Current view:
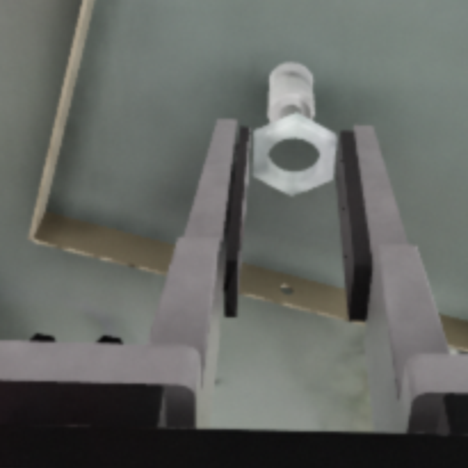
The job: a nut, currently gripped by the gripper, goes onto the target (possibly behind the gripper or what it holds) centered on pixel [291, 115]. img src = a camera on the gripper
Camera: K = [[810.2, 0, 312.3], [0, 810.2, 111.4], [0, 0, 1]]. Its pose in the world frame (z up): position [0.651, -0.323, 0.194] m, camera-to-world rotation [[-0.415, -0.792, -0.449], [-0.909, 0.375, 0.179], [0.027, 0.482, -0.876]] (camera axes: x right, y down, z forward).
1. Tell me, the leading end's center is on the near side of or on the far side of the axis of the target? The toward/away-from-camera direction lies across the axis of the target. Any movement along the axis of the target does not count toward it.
Near side
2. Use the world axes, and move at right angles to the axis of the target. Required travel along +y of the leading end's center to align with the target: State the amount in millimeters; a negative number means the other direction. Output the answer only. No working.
2
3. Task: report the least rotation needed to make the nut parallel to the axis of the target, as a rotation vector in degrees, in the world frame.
[2, 3, 0]
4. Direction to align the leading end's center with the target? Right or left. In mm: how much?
Left, 1 mm
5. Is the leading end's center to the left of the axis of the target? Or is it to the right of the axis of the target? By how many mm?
Right, 1 mm
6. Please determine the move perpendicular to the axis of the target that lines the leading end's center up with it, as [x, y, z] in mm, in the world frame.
[-2.3, 1.7, 0.0]
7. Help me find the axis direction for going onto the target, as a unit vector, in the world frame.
[0.00, 0.00, -1.00]
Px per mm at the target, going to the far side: 3.7
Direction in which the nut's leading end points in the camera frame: [-0.01, -0.53, 0.85]
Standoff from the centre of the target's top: 20 mm
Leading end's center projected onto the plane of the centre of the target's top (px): [293, 104]
